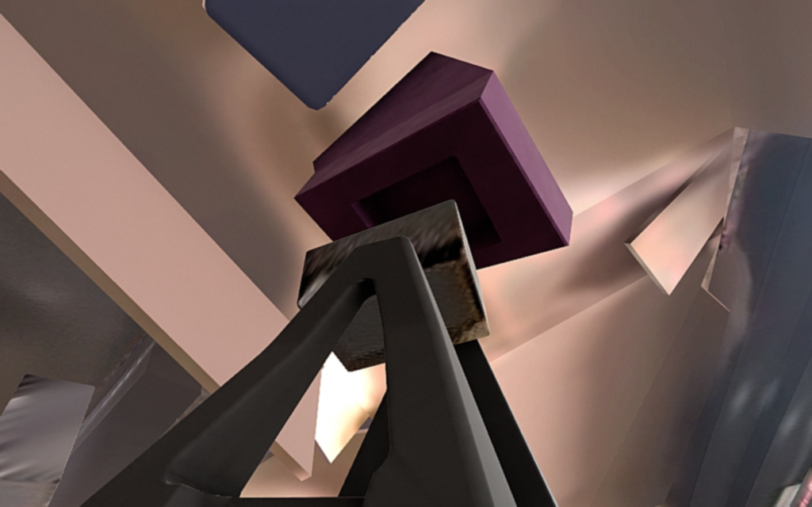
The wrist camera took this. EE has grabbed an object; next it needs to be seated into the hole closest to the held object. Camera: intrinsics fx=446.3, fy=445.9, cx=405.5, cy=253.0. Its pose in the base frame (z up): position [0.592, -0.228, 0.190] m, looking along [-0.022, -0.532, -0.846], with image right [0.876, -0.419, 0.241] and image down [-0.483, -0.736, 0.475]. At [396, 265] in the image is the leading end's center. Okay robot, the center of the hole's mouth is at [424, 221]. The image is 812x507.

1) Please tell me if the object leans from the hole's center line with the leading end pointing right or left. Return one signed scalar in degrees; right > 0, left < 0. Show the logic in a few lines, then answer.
Leading end at [396, 265]
10 mm back along its center line: [396, 291]
If it were straight, that would be at [384, 291]
The difference has a component of 11.6 px right
At about 3.72 px/mm, that's 11.6 / 3.72 = 3.1 mm
Its tail end leans asin(3.1 / 10) = 18° that way, so its leading end points left
Answer: -18

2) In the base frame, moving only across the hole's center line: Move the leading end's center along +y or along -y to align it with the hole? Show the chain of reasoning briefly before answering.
Move right ≈ 1.7 mm, along [0.58, -0.70, 0.42]
Move farther from the camera ≈ 6.0 mm, along [-0.56, -0.72, -0.41]
y: 1.7 × -0.7 + 6.0 × -0.72 = -5.5 mm
Answer: -y

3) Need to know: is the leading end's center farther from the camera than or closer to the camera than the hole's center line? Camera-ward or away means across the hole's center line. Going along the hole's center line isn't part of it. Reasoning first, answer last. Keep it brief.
Leading end at [396, 265], hole at [424, 221]
Gap along the axis ≈ 27.6 mm
Pushed straight in, it lands at [425, 207]
Its miss has a component of 13.5 px closer to the camera
Scale that way ≈ 2.24 px/mm
Offset = 13.5 / 2.24 = 6.0 mm
Answer: Closer

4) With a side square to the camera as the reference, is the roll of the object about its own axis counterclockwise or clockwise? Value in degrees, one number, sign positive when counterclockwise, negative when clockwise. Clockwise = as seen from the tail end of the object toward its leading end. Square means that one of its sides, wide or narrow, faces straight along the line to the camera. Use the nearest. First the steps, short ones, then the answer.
Across its leading end, its midline runs from [327, 288] to [472, 241]
Square to the camera, that would run from [317, 266] to [475, 264]
So it's rolled about 24° counterclockwise
Answer: 24

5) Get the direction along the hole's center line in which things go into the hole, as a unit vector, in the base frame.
[0.59, 0.00, -0.81]

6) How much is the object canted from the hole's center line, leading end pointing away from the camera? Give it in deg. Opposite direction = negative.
9

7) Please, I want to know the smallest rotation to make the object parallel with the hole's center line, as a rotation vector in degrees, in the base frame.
[-5, -19, -4]

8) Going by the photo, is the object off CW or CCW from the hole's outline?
It's off 14° CW.
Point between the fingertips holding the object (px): [415, 284]
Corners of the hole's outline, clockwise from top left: [345, 205], [453, 155], [510, 239], [401, 272]
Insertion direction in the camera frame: [0.32, -0.67, 0.67]
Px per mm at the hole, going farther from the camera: 2.2
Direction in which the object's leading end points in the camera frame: [-0.02, -0.67, 0.74]
